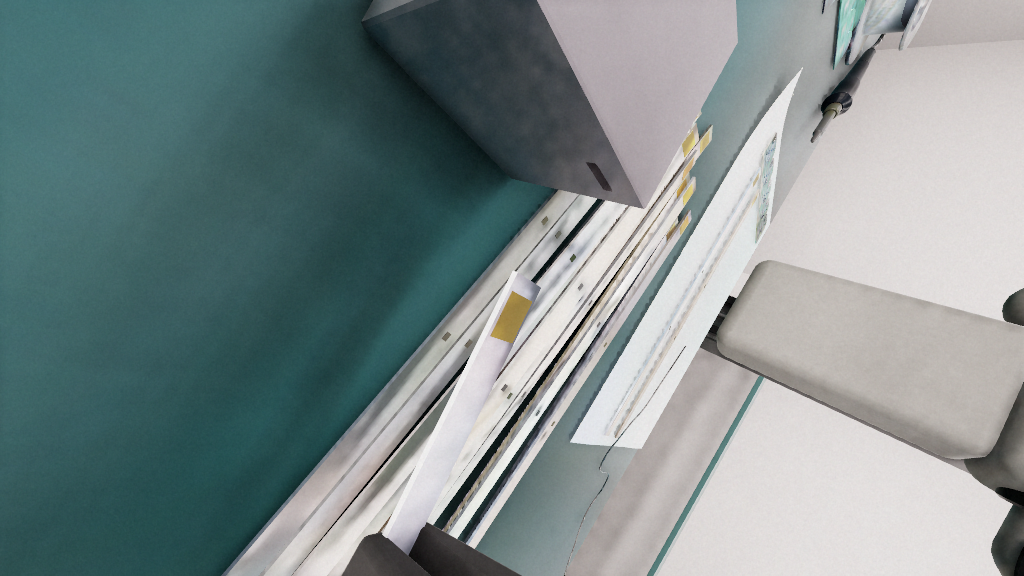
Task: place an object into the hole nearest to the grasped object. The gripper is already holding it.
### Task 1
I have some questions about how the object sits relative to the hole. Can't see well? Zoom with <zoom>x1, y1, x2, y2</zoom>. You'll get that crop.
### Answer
<zoom>320, 100, 660, 440</zoom>
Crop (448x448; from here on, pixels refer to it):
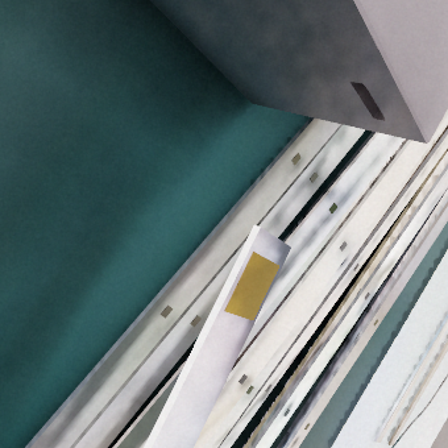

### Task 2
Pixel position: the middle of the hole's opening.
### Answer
(369, 102)

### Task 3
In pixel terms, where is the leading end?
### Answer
(273, 236)

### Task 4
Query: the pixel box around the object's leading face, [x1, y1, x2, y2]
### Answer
[254, 224, 291, 247]

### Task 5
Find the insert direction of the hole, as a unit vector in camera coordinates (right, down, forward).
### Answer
[0.49, -0.87, 0.00]

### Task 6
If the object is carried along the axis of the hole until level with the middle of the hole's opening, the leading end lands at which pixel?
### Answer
(355, 89)

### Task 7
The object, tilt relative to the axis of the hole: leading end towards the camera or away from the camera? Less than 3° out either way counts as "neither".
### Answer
neither

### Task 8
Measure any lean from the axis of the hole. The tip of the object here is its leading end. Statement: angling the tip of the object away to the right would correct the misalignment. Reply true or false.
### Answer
true

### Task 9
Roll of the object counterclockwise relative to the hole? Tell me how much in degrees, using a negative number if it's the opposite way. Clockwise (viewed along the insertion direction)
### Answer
-0.4

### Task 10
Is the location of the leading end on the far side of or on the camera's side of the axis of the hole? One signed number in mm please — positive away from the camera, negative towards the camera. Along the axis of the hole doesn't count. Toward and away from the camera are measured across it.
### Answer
-1.7
